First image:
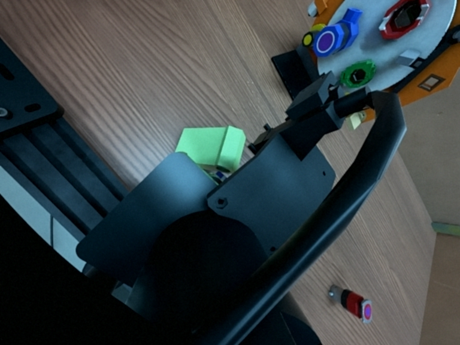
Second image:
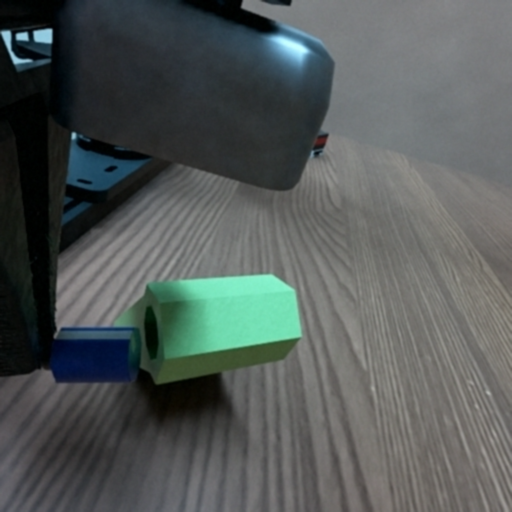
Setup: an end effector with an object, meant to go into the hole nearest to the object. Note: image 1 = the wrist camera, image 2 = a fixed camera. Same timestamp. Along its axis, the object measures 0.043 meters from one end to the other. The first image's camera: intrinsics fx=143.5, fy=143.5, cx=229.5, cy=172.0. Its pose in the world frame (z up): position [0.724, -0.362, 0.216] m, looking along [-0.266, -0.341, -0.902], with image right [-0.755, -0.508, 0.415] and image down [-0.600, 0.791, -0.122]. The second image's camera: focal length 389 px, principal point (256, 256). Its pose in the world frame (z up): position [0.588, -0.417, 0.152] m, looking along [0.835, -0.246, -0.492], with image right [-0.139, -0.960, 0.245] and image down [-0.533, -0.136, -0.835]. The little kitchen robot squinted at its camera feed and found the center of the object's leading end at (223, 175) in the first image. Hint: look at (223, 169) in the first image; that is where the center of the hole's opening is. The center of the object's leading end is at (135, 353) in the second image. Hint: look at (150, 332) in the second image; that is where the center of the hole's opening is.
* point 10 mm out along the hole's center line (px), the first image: (220, 177)
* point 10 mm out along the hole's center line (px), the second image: (119, 336)
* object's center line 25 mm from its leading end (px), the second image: (55, 354)
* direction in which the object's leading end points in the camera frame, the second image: [1.00, 0.01, 0.06]
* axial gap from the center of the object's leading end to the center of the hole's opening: 5 mm
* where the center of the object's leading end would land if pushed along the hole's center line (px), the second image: (152, 351)
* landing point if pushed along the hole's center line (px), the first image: (224, 171)

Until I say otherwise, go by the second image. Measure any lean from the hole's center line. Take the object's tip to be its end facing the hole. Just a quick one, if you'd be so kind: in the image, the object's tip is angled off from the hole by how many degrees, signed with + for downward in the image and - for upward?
+8°

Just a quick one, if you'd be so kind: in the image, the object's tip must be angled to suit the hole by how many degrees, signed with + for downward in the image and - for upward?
-8°

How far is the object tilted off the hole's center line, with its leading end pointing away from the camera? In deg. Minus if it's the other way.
-25

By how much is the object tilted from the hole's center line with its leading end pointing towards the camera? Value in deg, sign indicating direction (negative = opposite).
25

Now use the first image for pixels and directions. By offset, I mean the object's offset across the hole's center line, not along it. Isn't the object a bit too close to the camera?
No

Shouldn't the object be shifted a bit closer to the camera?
Yes
